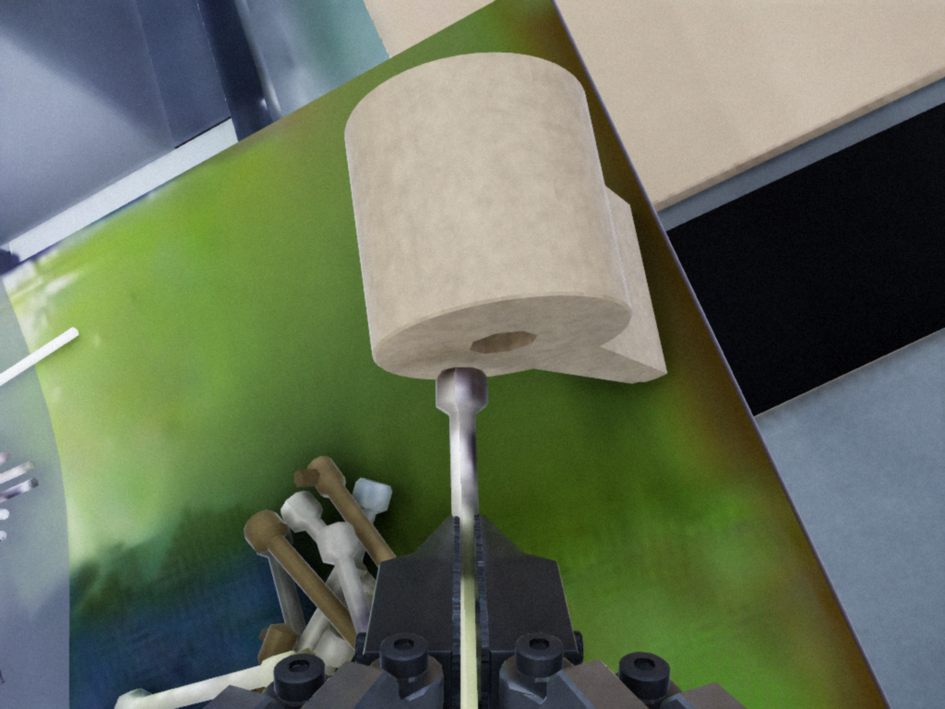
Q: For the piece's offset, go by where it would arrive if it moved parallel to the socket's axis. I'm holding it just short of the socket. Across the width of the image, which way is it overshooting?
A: To the left.
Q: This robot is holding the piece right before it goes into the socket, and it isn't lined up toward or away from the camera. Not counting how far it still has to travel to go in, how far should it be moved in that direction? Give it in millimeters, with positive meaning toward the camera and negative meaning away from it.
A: -3 mm
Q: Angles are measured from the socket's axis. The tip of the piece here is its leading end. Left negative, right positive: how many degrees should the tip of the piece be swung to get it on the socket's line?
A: -6.9°
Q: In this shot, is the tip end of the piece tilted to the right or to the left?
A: It's tilted to the right.
